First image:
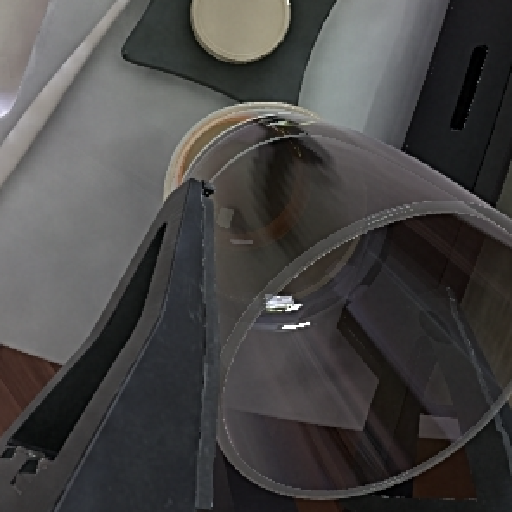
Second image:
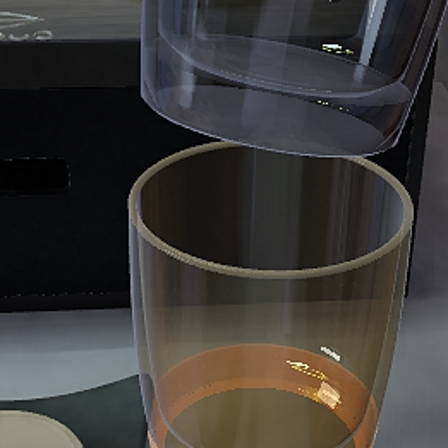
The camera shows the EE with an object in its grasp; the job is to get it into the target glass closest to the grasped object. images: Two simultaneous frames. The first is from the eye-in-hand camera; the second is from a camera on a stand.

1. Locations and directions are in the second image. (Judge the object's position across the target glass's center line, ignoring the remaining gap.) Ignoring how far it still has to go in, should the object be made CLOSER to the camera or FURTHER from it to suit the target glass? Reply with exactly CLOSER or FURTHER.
FURTHER
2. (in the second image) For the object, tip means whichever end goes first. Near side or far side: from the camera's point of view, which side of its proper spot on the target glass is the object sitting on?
Near side
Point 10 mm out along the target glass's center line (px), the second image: [272, 163]
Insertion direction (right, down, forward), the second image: [-0.02, 0.83, 0.55]
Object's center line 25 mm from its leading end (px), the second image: [288, 15]
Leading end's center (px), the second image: [268, 119]
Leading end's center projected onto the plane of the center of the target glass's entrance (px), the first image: [262, 199]
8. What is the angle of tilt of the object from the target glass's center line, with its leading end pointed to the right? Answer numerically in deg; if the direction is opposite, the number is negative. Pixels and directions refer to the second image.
-8
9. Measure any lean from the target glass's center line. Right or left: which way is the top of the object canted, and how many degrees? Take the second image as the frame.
Right, 8 degrees
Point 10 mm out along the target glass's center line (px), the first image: [273, 212]
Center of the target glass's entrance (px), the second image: [271, 199]
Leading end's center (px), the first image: [275, 212]
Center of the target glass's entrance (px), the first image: [268, 207]
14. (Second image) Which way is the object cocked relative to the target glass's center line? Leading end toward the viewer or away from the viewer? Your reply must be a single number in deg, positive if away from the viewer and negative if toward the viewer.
-12
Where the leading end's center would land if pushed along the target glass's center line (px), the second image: [265, 204]
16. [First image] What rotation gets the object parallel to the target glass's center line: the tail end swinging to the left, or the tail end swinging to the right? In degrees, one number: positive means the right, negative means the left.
-6
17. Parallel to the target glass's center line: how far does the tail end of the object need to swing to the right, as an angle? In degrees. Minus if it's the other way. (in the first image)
-6
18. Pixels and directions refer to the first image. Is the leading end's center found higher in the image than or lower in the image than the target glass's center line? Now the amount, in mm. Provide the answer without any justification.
Higher, 2.7 mm
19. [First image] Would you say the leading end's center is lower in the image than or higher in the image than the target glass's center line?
Higher
